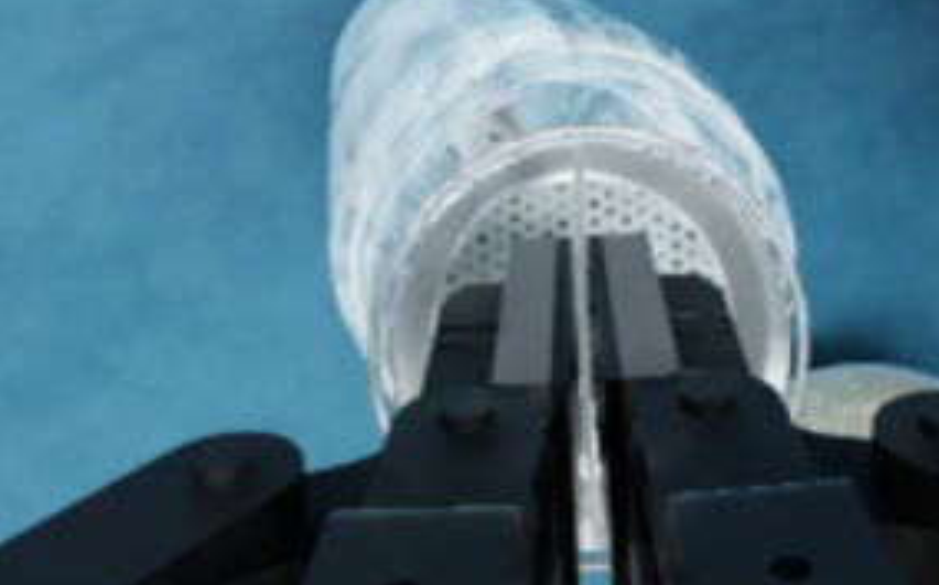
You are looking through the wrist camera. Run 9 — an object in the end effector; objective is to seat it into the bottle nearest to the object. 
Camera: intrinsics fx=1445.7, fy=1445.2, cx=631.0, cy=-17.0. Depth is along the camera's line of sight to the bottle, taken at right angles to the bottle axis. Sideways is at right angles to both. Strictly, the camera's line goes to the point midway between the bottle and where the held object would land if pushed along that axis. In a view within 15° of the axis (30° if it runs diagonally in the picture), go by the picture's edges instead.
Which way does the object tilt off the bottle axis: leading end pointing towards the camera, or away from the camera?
Away
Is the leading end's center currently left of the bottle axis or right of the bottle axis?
Left
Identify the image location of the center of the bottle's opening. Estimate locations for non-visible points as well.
x=586, y=283
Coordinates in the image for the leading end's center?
x=583, y=325
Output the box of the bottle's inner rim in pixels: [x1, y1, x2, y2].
[382, 83, 778, 476]
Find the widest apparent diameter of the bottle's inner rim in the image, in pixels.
407 px
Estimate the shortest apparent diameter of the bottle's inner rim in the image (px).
382 px
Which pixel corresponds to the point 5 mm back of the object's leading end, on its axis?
x=586, y=332
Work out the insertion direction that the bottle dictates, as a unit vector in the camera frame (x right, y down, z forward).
[-0.20, -0.07, 0.98]
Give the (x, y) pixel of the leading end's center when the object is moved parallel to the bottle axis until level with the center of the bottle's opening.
x=567, y=296
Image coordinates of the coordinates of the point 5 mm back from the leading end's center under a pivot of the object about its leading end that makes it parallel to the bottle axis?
x=590, y=338
